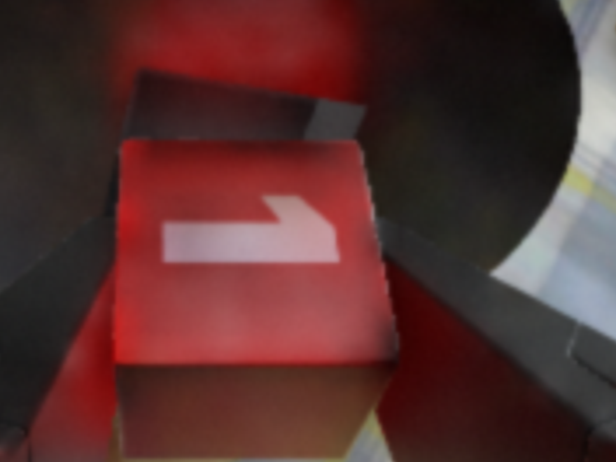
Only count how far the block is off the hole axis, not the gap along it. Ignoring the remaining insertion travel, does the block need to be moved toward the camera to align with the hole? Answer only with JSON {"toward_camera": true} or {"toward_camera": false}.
{"toward_camera": true}
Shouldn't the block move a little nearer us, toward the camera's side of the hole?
Yes
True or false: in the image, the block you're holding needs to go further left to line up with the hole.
True
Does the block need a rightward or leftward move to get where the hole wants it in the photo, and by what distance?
Leftward, 0.8 mm
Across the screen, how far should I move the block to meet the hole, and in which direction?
0.8 mm to the left
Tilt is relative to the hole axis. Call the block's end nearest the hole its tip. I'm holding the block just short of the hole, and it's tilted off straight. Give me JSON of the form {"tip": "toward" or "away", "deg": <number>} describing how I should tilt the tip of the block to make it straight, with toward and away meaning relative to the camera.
{"tip": "away", "deg": 11}
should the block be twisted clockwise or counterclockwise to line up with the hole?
clockwise
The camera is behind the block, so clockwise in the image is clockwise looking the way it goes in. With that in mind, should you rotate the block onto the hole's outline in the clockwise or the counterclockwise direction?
Rotate it in the clockwise direction.
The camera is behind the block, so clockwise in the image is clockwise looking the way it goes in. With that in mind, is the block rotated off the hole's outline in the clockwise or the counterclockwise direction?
It's rotated off in the counterclockwise direction.
